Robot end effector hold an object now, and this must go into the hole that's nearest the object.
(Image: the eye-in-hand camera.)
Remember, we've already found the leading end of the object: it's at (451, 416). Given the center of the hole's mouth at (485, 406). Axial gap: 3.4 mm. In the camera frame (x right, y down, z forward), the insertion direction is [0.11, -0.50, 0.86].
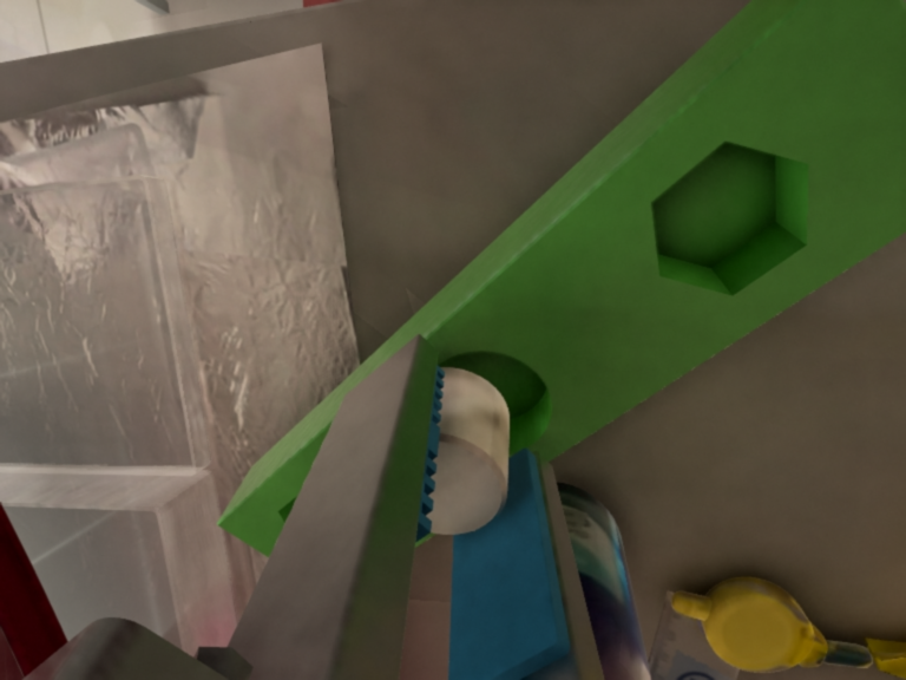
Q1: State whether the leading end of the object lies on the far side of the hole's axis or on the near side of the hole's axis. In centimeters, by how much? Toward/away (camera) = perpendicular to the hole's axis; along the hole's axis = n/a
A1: far side, 0.15 cm
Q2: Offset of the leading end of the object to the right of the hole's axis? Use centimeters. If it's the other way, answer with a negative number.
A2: -0.76
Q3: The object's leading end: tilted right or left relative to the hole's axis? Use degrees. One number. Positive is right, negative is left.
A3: 0
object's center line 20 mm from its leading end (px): (439, 478)
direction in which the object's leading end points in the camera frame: [0.11, -0.50, 0.86]
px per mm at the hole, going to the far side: 3.4
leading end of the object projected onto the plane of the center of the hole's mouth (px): (453, 407)
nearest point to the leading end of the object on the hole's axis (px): (485, 415)
